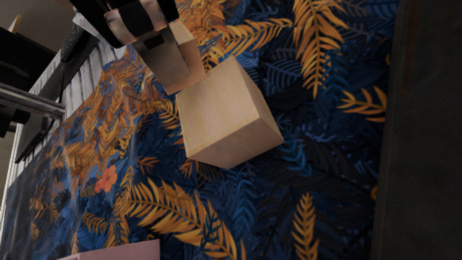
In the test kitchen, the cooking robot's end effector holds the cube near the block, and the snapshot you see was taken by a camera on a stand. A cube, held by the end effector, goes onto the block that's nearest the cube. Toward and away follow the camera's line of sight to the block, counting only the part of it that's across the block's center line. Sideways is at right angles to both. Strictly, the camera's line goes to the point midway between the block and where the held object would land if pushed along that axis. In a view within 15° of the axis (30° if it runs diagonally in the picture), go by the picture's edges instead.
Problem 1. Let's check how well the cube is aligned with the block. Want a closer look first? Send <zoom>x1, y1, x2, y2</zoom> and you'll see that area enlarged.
<zoom>80, 0, 270, 190</zoom>
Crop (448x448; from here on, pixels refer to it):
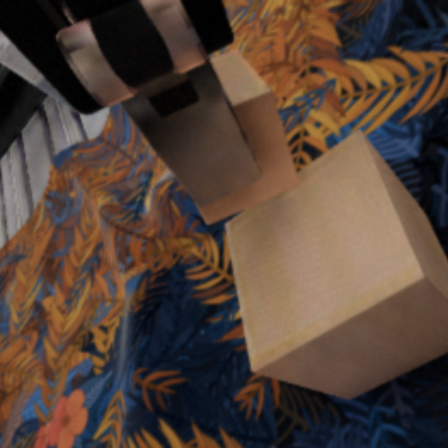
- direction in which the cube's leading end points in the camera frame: [0.14, 0.59, 0.80]
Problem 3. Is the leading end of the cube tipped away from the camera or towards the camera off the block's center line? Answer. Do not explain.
away
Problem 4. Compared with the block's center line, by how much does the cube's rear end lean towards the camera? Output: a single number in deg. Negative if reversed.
4.4
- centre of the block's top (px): [306, 245]
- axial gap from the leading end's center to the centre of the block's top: 15 mm
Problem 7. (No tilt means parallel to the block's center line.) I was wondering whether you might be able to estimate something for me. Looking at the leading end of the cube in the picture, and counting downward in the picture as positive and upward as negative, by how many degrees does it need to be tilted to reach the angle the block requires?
-25.4°
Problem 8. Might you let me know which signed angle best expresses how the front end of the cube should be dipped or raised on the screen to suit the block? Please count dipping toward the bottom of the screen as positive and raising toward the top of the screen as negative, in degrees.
-25.4°
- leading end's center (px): [240, 179]
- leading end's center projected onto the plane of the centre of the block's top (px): [271, 204]
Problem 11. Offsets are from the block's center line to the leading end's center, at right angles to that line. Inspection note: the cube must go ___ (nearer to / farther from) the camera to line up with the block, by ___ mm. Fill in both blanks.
Nearer to, 25 mm
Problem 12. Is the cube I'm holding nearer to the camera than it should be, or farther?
It's farther than it should be.
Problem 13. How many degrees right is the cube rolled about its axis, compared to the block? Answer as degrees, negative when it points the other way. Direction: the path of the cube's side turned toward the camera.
13.7
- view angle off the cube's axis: 56.1°
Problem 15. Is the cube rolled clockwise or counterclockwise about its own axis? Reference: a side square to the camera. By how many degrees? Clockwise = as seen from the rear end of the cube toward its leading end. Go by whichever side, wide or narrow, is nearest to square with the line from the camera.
counterclockwise, 4.3°
